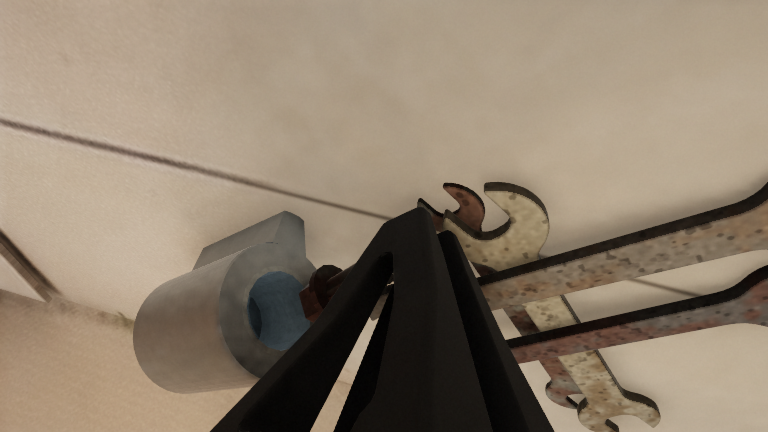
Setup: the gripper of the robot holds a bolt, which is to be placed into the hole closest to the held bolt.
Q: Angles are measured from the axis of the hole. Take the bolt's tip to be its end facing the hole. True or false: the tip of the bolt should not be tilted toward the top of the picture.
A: False

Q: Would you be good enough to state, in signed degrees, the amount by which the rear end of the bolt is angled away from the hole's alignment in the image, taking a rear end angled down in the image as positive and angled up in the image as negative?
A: -12°

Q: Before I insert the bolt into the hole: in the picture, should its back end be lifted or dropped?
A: Dropped

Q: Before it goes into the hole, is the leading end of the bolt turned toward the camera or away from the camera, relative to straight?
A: toward

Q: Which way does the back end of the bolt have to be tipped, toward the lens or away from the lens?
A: Toward the lens

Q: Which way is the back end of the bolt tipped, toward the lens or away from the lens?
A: Away from the lens

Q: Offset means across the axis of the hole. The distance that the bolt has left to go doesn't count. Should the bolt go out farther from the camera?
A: No

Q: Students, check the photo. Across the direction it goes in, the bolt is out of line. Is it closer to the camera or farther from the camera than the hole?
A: Farther

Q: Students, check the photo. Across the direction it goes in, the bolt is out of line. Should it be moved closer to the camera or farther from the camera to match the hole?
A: Closer
